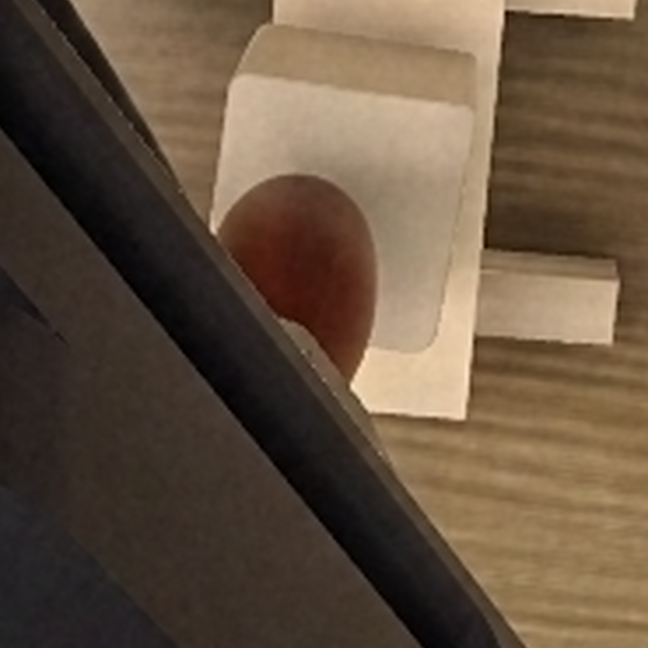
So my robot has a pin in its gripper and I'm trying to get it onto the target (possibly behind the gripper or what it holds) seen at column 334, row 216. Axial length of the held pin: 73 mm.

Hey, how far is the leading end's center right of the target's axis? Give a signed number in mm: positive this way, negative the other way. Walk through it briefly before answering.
Leading end at (297, 239), target at (334, 216)
Gap along the axis ≈ 1.8 mm
Pushed straight on, it lands at (299, 234)
Its miss has a component of 29.9 px left
Scale that way ≈ 8.73 px/mm
Offset = 29.9 / 8.73 = 3.4 mm
Answer: -3.4
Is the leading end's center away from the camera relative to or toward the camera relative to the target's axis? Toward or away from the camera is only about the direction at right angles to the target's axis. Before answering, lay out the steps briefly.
Leading end at (297, 239), target at (334, 216)
Gap along the axis ≈ 1.8 mm
Pushed straight on, it lands at (299, 234)
Its miss has a component of 26.4 px away from the camera
Scale that way ≈ 8.3 px/mm
Offset = 26.4 / 8.3 = 3.2 mm
Answer: away
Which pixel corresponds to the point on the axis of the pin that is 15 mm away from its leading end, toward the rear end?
(289, 289)
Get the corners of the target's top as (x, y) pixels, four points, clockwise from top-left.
(232, 66), (478, 108), (432, 359), (197, 320)
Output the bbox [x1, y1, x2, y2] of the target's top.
[197, 66, 478, 359]
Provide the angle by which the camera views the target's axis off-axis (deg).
18
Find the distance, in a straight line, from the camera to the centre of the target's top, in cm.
22.3 cm
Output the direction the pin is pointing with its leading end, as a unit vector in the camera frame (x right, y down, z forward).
[0.02, -0.38, 0.92]
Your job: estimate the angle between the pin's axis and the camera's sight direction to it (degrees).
21
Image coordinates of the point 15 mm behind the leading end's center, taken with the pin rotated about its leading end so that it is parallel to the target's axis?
(285, 283)
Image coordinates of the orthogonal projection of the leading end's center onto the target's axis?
(333, 221)
